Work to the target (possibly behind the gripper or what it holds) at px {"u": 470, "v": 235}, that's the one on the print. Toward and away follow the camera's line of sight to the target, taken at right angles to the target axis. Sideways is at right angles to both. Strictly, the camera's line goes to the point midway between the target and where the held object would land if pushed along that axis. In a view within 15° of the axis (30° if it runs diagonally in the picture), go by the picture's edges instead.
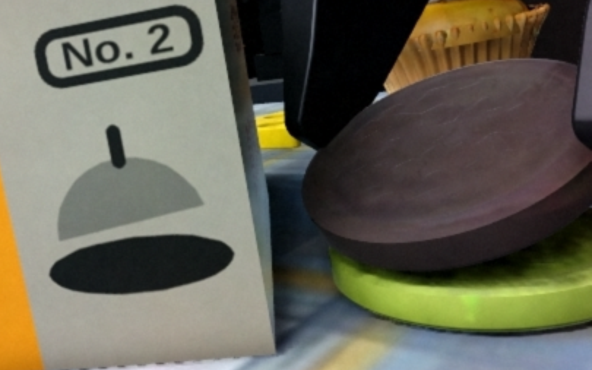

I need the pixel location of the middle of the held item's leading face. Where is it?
(452, 171)

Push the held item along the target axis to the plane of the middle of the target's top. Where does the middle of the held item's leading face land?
(462, 240)

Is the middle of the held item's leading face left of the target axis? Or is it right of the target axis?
Left

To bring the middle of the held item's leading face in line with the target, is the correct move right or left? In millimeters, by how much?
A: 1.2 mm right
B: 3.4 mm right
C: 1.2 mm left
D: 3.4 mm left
A

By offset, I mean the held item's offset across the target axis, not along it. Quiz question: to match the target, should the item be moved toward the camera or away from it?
Away from it

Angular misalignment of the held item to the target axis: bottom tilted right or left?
Right

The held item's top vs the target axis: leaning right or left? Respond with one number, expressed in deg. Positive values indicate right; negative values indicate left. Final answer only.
-14.3

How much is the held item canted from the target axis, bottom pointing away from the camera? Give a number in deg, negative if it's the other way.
+20.7

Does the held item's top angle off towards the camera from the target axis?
Yes
